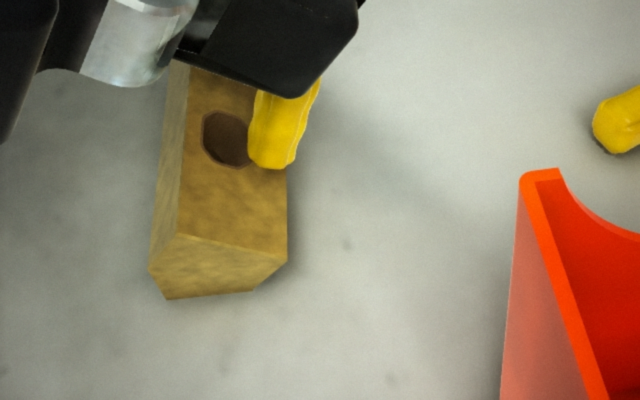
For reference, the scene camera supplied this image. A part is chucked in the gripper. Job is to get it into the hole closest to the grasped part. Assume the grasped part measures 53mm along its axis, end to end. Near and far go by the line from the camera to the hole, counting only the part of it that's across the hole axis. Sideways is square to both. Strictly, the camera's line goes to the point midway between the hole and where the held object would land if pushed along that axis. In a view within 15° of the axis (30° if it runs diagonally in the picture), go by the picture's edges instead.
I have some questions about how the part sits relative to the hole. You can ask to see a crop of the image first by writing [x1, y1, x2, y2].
[190, 40, 420, 270]
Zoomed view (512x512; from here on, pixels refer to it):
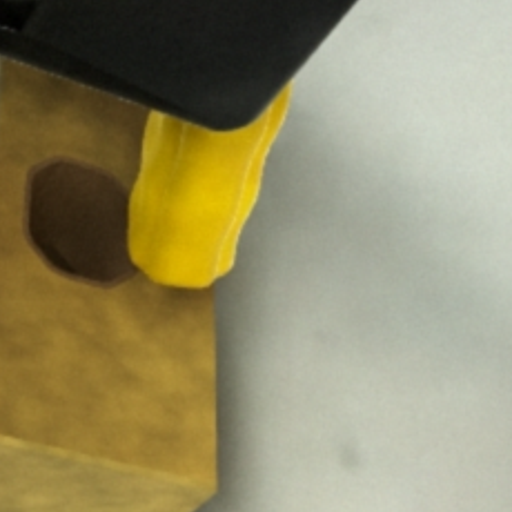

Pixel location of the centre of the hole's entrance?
(83, 220)

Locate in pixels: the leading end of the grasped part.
(176, 245)

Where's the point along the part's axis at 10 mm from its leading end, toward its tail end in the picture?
(194, 184)

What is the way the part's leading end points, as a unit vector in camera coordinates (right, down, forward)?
[-0.23, 0.53, 0.82]

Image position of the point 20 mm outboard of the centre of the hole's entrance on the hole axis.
(173, 105)

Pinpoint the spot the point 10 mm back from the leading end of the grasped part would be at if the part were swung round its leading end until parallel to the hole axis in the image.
(224, 192)

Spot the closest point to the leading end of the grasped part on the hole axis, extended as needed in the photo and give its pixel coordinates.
(96, 204)

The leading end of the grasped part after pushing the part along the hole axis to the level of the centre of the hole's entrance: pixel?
(162, 261)

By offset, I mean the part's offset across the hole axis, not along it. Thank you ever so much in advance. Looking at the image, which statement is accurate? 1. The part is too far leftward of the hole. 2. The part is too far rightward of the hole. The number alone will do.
2

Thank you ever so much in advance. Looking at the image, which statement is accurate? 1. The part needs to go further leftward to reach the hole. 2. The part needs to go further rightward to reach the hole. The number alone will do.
1

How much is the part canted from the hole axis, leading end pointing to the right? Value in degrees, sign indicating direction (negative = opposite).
16
